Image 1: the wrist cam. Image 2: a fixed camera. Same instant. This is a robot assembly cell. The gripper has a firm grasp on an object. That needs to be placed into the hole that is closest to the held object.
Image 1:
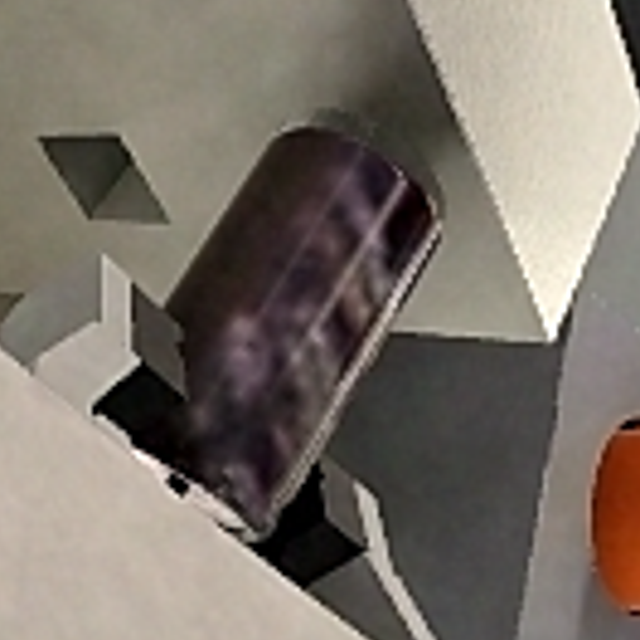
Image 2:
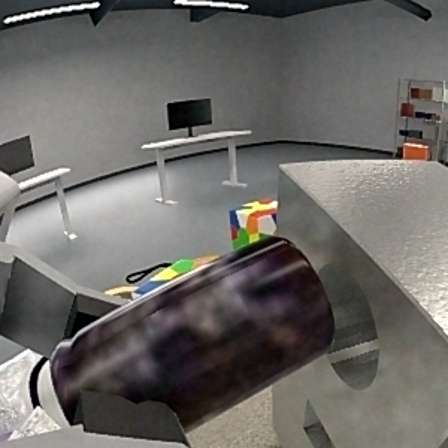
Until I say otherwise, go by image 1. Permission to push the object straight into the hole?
No. Tilt the object's back end 12 deg nearer to the camera, pivoting on its leading end. Move the object 1 mm to the left and 9 mm further from the camera. Then push it straight in.
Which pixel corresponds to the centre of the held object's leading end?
(357, 186)
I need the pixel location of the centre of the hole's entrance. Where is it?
(355, 183)
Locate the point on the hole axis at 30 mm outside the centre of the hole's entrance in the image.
(265, 333)
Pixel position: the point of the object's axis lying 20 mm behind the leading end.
(287, 302)
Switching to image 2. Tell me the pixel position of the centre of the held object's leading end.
(300, 293)
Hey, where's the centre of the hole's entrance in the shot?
(341, 327)
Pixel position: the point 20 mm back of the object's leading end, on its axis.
(214, 336)
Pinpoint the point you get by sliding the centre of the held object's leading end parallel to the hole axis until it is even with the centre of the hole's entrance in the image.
(332, 286)
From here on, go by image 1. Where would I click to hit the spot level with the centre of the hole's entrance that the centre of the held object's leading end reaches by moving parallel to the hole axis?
(379, 150)
